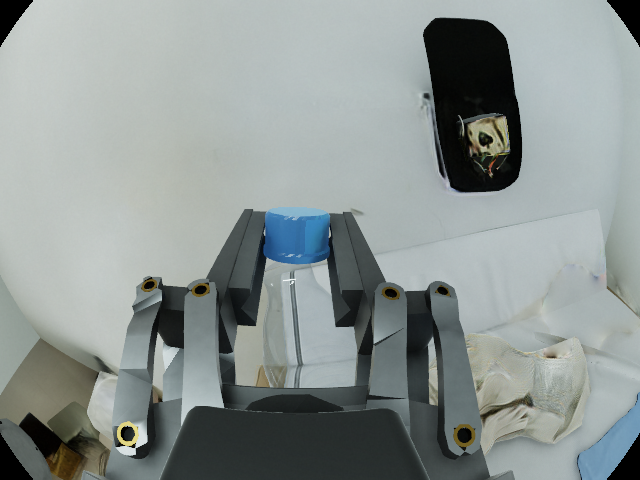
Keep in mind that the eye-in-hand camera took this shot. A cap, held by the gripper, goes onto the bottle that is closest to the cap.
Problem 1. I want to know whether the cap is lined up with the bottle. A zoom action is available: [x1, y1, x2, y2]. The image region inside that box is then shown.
[240, 150, 390, 300]
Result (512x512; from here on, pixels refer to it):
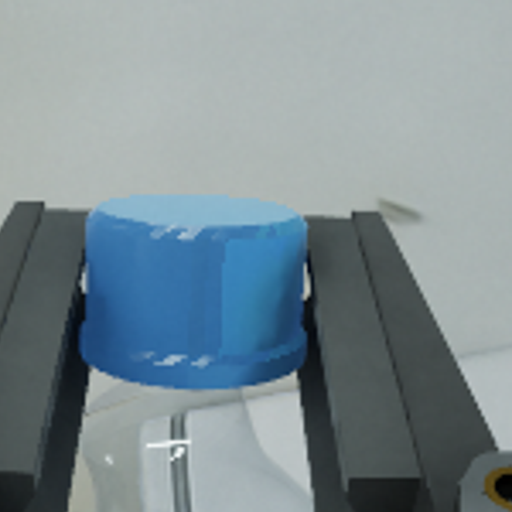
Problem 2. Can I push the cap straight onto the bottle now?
No. Swing the cap's rear end 17° left and 8° towards the camera, pivoting on its lower end. Move the cap 7.4 mm left. Then slide it straight on.
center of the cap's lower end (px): (192,350)
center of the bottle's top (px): (158,411)
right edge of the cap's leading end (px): (301,348)
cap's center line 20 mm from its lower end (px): (197,214)
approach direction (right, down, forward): [0.20, 0.87, 0.45]
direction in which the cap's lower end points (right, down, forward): [-0.05, 0.96, 0.26]
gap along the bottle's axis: 8.1 mm
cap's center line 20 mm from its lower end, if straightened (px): (158,225)
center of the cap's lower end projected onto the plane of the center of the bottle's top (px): (206,396)
